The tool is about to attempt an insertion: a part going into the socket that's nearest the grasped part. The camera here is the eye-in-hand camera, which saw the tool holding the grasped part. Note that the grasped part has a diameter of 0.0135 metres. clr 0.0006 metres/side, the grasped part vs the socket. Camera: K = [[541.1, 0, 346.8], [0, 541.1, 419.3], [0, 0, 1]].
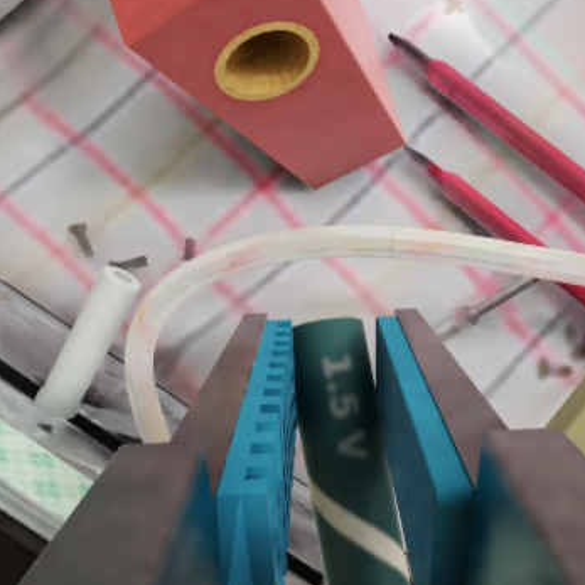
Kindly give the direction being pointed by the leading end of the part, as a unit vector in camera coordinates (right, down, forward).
[-0.18, -0.98, 0.01]
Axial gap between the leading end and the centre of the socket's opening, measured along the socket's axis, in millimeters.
44.5 mm
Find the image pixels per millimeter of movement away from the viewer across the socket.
4.0
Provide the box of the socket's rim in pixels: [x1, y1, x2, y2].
[224, 30, 310, 94]
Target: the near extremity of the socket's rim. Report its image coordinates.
(258, 33)
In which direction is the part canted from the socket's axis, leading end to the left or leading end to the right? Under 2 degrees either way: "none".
right
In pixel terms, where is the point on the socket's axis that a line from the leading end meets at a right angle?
(350, 318)
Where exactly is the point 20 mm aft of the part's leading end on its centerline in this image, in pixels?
(343, 446)
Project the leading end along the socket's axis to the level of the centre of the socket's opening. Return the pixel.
(237, 66)
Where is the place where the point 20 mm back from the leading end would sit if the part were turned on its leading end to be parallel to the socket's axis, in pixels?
(360, 442)
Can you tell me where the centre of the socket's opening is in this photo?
(267, 64)
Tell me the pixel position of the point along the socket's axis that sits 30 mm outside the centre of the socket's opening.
(323, 235)
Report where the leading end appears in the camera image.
(322, 326)
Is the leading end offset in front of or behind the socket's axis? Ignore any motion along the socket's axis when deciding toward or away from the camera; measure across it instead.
in front
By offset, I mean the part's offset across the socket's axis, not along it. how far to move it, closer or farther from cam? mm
farther, 2.0 mm
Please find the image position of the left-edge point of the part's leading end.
(281, 333)
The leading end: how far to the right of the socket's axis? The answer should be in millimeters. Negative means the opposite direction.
-4.9
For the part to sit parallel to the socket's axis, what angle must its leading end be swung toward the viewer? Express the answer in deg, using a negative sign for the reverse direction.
1
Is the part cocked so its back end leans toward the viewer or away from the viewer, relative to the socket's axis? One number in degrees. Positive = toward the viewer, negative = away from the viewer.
1
